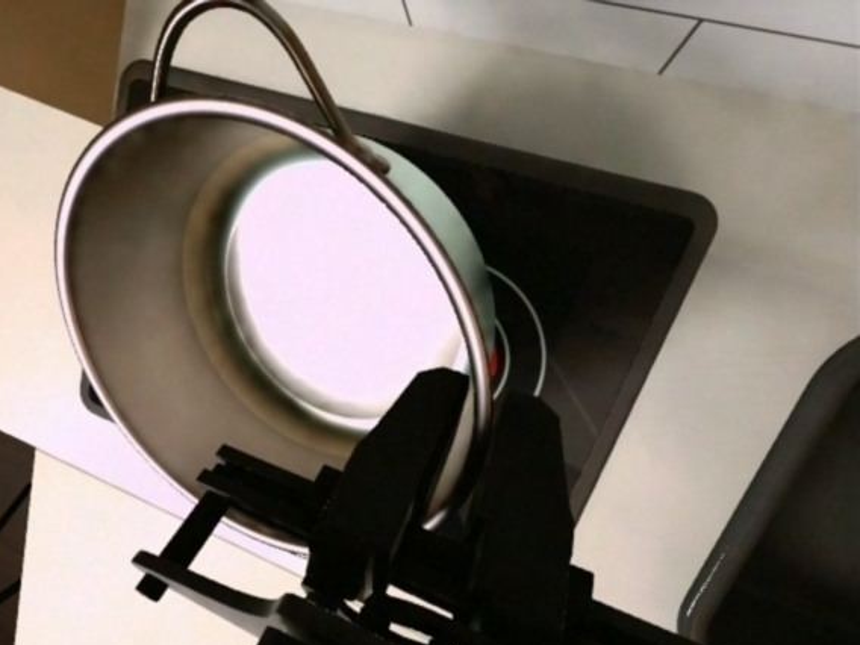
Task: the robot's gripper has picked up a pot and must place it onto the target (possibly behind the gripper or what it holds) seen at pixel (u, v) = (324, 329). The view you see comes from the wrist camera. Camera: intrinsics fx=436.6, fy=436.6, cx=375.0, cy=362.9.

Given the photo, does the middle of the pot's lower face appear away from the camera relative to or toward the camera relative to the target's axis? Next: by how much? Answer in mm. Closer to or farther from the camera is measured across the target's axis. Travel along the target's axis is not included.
29 mm toward

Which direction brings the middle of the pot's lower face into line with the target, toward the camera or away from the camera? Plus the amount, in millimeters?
29 mm away

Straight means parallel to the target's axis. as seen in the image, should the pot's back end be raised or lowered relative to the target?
it should be raised.

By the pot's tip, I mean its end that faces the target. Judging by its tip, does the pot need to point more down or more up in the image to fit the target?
down

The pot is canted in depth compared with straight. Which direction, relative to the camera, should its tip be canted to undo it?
Away from the camera

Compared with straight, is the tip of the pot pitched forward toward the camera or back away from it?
The tip is pitched forward toward the camera.
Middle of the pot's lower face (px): (336, 308)
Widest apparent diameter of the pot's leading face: 287 px
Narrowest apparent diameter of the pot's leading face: 239 px
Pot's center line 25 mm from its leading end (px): (298, 337)
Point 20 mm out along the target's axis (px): (307, 334)
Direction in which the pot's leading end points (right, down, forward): [0.37, -0.44, 0.82]
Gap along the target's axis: 55 mm
